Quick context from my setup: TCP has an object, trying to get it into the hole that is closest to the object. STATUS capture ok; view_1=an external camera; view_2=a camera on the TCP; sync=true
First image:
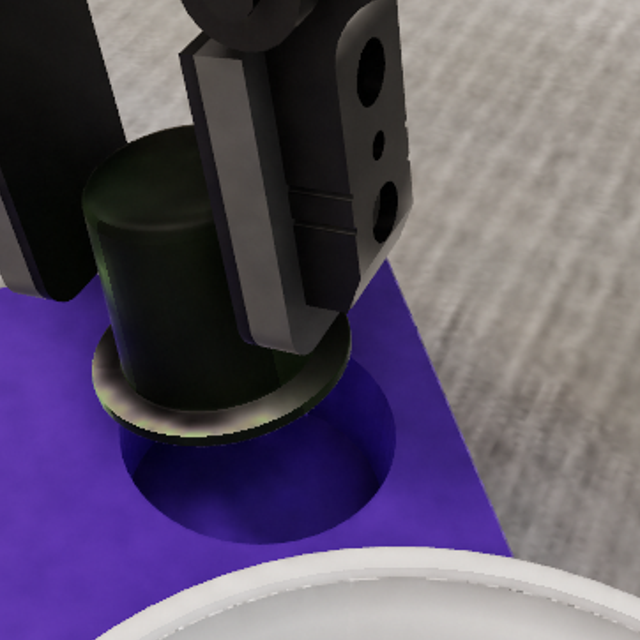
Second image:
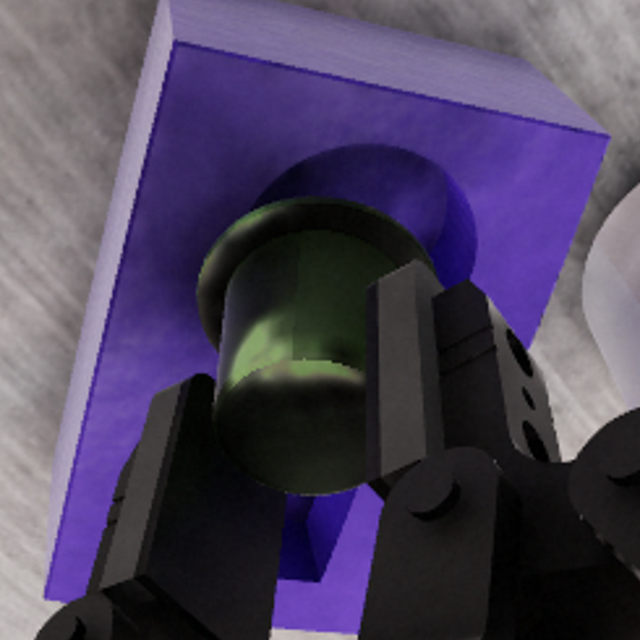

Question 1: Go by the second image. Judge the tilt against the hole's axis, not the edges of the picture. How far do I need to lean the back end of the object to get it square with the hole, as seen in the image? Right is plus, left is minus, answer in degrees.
13°
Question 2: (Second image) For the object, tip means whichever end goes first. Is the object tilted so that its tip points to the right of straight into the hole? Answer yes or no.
yes
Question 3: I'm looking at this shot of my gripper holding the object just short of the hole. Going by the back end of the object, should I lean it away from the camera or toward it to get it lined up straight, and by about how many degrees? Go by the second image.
Toward the camera, 2°
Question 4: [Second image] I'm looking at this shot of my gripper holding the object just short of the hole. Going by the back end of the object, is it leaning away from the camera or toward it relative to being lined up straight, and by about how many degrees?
Away from the camera, 2°
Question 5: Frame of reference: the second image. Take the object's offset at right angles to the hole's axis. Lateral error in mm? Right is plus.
-7 mm
